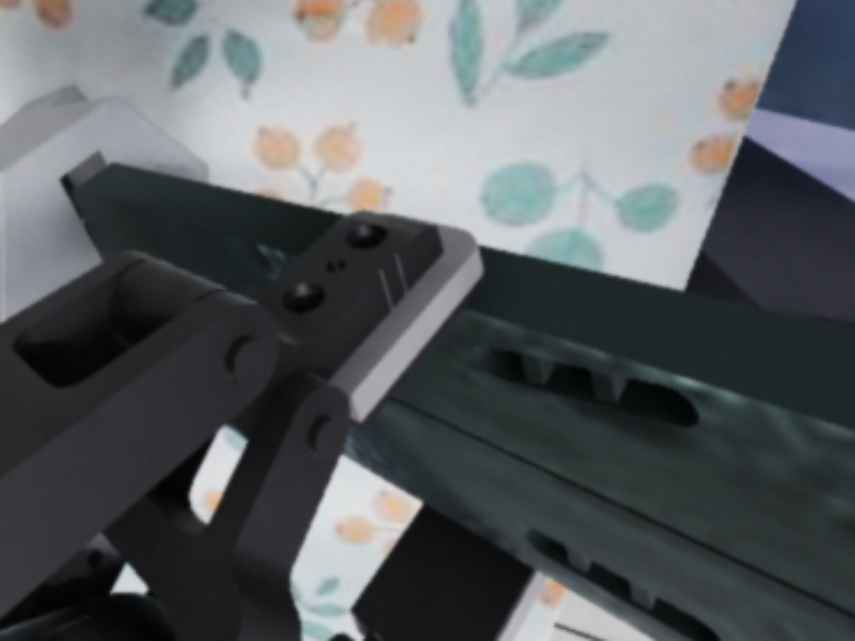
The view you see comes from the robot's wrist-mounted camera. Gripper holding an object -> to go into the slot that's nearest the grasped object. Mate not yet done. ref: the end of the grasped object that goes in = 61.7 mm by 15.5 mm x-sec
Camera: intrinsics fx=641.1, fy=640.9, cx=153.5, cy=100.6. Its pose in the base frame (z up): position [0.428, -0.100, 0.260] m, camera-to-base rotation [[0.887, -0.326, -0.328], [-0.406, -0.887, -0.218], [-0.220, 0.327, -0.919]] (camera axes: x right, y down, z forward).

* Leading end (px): (121, 248)
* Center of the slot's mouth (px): (120, 244)
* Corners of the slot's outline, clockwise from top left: (59, 178), (99, 149), (176, 301), (142, 337)
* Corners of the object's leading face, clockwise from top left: (70, 191), (106, 166), (166, 299), (134, 327)
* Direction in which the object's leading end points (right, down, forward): [-0.59, -0.04, 0.81]
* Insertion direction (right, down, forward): [-0.64, 0.11, 0.76]
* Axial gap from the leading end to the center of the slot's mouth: 4 mm
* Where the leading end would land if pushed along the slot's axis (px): (113, 247)
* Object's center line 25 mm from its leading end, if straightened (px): (169, 253)

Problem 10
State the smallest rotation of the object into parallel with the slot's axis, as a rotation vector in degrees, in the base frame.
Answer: [-3, 8, 5]

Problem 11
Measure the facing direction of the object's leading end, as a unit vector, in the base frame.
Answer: [-0.77, 0.10, -0.63]

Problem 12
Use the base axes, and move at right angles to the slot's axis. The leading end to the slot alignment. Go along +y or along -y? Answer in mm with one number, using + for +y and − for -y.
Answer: -1

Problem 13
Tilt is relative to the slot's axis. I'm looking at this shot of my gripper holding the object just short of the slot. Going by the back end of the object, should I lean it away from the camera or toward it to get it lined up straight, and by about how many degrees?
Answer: Away from the camera, 2°

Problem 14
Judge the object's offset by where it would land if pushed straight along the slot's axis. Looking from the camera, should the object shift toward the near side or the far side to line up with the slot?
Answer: Far side

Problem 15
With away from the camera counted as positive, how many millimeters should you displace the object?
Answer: 3 mm
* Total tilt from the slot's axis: 10 deg
